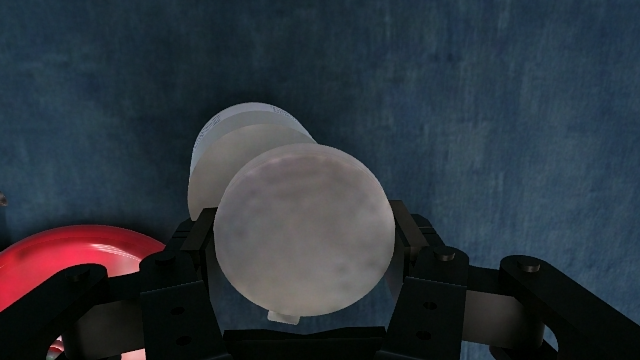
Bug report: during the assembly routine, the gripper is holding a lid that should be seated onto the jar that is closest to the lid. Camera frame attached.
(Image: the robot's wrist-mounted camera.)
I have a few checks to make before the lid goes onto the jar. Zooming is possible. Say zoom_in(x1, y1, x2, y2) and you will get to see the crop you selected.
zoom_in(200, 30, 530, 360)
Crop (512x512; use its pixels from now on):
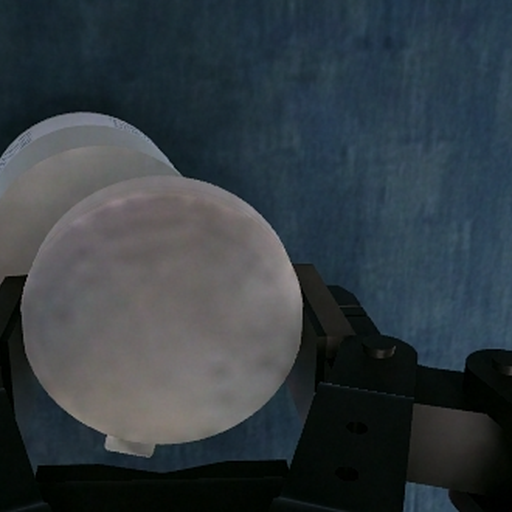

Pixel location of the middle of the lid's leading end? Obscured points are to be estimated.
(162, 303)

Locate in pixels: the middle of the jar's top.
(101, 260)

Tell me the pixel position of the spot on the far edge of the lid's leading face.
(202, 410)

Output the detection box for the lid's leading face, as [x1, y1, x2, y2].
[28, 175, 294, 415]

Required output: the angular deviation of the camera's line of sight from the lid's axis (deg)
26 degrees

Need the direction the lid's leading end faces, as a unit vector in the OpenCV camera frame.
[-0.03, -0.35, 0.94]

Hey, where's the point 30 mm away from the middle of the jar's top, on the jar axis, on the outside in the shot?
(120, 322)

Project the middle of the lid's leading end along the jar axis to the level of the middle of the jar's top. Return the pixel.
(151, 278)

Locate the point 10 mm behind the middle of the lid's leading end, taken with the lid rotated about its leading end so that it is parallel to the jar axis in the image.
(173, 325)

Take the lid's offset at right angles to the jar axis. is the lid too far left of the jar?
no

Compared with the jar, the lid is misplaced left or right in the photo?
Right

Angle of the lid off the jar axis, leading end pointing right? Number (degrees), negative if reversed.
+11

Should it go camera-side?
Yes.
